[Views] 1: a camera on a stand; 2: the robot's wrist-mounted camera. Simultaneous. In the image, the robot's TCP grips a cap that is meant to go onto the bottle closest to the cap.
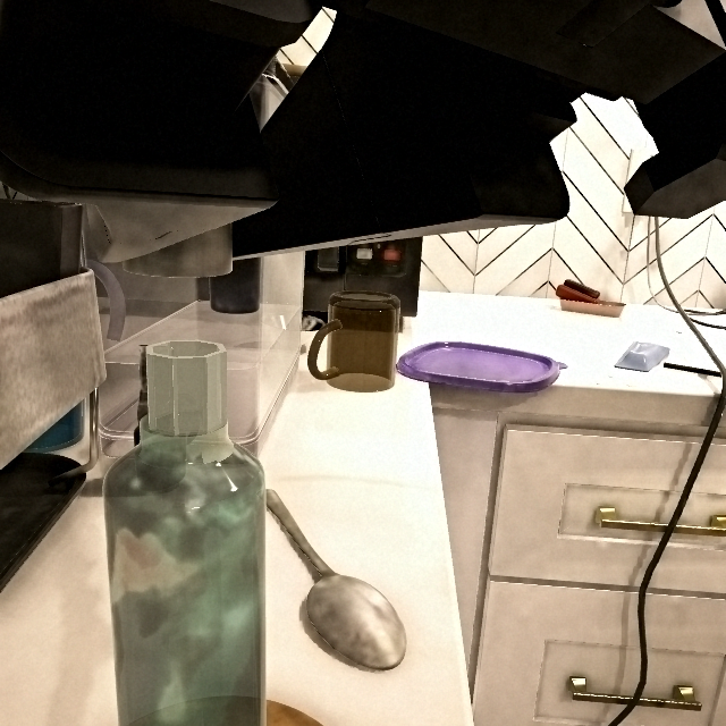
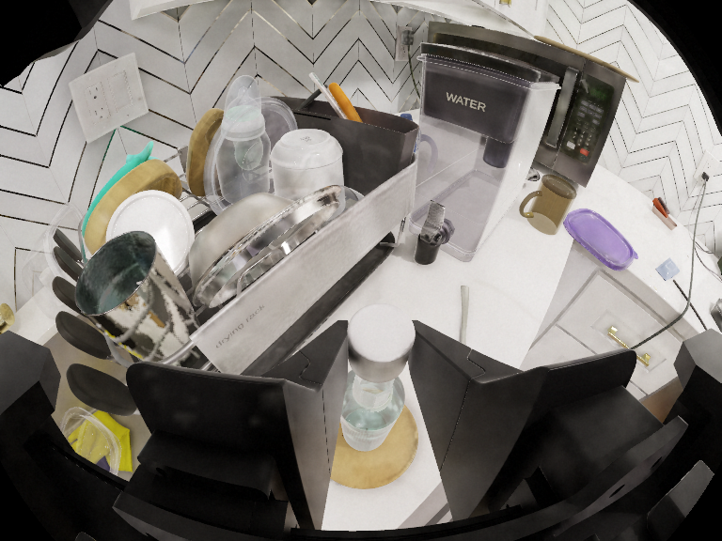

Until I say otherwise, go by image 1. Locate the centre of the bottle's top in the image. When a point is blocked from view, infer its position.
(186, 348)
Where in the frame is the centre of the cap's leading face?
(178, 269)
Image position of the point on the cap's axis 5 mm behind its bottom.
(178, 246)
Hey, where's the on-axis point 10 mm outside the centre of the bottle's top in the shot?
(185, 304)
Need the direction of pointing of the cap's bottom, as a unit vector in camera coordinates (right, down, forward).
[-0.06, 0.96, 0.28]
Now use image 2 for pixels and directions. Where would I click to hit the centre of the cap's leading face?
(377, 355)
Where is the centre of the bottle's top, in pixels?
(374, 378)
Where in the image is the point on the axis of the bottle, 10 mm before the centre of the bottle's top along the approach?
(376, 369)
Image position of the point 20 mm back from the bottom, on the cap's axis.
(381, 331)
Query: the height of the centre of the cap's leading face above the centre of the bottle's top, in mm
17 mm
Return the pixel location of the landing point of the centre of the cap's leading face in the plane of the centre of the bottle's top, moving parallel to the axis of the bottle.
(374, 371)
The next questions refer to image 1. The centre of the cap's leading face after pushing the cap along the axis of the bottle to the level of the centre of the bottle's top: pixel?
(180, 345)
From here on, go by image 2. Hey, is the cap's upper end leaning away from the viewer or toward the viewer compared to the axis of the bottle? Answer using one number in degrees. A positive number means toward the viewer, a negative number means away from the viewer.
1
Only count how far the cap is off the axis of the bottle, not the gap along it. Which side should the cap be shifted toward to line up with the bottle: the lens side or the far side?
the lens side
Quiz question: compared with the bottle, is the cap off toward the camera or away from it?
Away from it
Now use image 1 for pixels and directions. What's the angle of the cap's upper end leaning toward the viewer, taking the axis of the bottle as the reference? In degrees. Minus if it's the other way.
1
